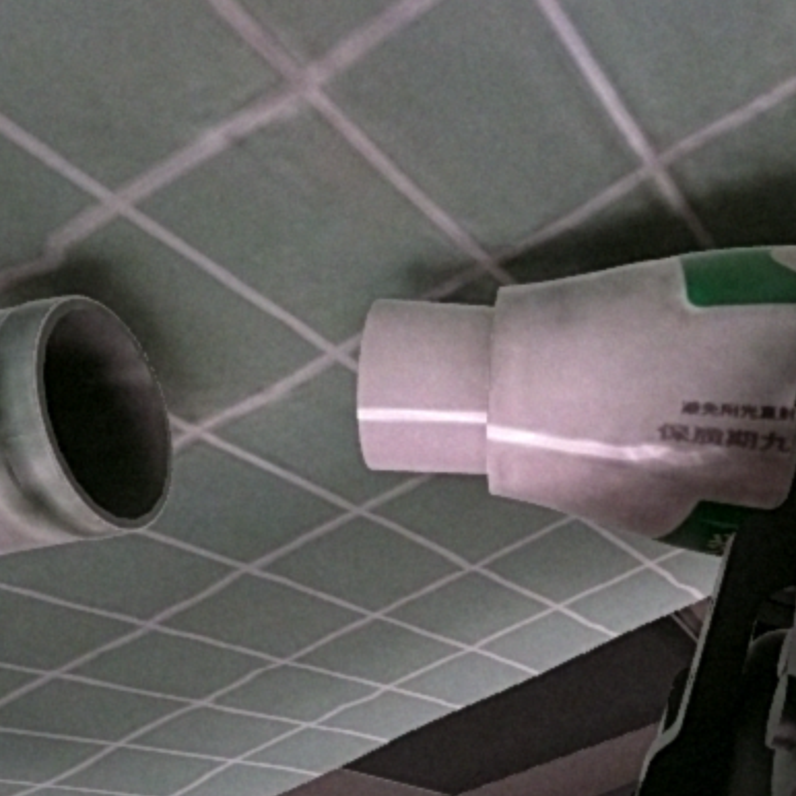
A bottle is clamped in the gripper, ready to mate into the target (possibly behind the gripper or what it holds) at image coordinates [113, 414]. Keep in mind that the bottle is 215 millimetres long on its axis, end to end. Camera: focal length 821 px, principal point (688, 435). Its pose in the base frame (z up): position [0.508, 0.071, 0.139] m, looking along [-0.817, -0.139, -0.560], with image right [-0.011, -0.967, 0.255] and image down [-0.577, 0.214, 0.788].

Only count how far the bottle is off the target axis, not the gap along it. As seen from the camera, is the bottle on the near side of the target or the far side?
far
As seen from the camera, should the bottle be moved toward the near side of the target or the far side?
near
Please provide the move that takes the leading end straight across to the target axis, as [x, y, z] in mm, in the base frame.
[8.8, -0.2, 4.4]
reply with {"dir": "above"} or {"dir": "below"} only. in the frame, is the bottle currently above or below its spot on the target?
{"dir": "below"}
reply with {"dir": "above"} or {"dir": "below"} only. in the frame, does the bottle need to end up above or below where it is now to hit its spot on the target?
{"dir": "above"}
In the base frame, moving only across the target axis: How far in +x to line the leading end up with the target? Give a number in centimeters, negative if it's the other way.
0.9
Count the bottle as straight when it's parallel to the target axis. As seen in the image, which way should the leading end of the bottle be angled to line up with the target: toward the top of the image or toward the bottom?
bottom
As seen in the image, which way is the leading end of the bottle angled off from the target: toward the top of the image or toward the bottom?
top
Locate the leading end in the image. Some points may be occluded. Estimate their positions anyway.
(377, 384)
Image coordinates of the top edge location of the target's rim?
(84, 308)
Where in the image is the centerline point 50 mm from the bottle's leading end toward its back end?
(658, 399)
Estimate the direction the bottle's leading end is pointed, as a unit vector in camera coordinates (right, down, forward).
[-0.99, -0.05, -0.16]
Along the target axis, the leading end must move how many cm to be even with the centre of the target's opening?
3.8 cm
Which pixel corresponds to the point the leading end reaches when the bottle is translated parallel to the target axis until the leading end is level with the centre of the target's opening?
(146, 425)
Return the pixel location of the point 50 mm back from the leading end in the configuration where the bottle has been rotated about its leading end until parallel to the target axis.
(654, 335)
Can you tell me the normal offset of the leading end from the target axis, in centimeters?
1.0 cm
